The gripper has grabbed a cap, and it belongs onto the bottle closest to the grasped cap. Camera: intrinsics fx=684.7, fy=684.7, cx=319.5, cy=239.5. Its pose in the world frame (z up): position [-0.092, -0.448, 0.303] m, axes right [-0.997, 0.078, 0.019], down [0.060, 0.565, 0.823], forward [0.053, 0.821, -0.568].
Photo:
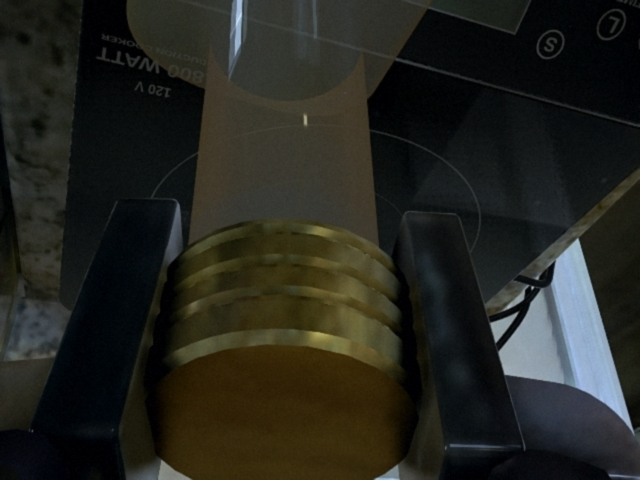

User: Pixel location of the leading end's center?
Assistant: [285, 312]
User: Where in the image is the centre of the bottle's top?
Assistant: [283, 271]
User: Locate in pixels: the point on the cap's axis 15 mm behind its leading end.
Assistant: [281, 418]
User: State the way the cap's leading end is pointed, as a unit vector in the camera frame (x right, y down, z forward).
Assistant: [0.00, -0.68, 0.74]
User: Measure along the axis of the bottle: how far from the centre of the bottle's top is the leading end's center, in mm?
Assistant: 6.3 mm
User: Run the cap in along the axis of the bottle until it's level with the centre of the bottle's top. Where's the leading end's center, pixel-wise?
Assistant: [286, 269]
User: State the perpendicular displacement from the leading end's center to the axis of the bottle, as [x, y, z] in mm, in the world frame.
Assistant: [0.4, 0.4, 0.0]
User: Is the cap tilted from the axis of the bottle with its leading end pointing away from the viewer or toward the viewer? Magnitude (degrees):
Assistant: Away, 12.7°
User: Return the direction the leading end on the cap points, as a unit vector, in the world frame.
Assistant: [0.00, 0.22, -0.98]
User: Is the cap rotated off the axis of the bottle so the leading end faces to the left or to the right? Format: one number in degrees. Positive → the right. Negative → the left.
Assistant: 1.4
